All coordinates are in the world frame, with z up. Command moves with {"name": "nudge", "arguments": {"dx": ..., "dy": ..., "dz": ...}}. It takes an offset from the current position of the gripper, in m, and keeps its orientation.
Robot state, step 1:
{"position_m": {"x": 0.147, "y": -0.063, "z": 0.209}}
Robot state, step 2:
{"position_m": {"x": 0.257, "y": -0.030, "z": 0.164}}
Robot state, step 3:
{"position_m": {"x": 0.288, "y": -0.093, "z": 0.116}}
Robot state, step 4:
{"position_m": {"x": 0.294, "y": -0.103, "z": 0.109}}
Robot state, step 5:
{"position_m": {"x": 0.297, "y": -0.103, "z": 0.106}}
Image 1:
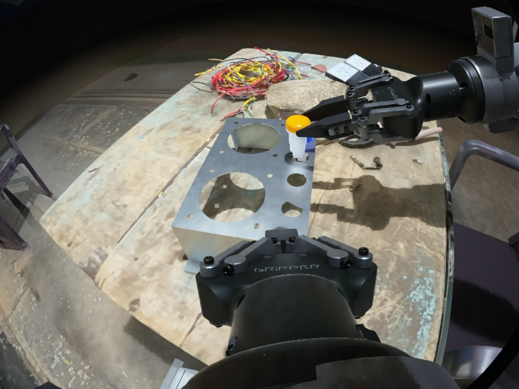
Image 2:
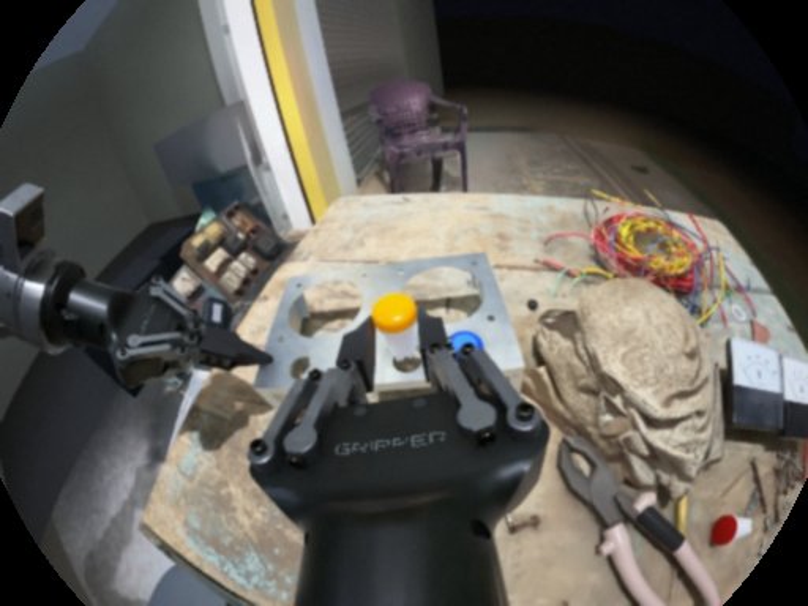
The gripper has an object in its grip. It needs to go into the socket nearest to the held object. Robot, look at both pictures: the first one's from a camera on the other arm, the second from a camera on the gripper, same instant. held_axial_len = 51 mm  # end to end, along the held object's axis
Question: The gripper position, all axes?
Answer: {"x": 0.297, "y": -0.103, "z": 0.106}

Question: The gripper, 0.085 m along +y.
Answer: {"name": "nudge", "arguments": {"dx": 0.000, "dy": 0.085, "dz": 0.000}}
